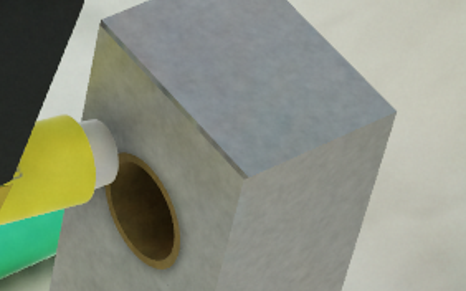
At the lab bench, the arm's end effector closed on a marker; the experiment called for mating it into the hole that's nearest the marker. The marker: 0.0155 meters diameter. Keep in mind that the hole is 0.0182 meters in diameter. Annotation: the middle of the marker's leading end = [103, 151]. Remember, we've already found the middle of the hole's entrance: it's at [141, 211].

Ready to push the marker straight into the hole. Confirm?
No. Tilt the marker's back end 8 degrees toward the bottom of the picture and 3 degrees toward the viewer, pivoting on its leading end. Shift the marker 12.0 mm toward the bottom of the picture. Then slide it straight in.

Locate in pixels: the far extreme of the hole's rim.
[118, 220]

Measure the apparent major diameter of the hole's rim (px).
106 px

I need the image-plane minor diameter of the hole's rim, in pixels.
52 px

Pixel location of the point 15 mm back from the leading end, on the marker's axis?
[25, 171]

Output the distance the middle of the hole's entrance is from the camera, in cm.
47.5 cm

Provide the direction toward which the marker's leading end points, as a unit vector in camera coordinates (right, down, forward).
[0.89, -0.24, 0.38]

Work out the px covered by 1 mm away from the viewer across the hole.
2.9

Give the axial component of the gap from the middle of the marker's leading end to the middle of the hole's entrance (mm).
2.1 mm

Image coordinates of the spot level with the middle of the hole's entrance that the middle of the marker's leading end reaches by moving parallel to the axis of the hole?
[113, 146]

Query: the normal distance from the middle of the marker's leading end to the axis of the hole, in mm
12.0 mm
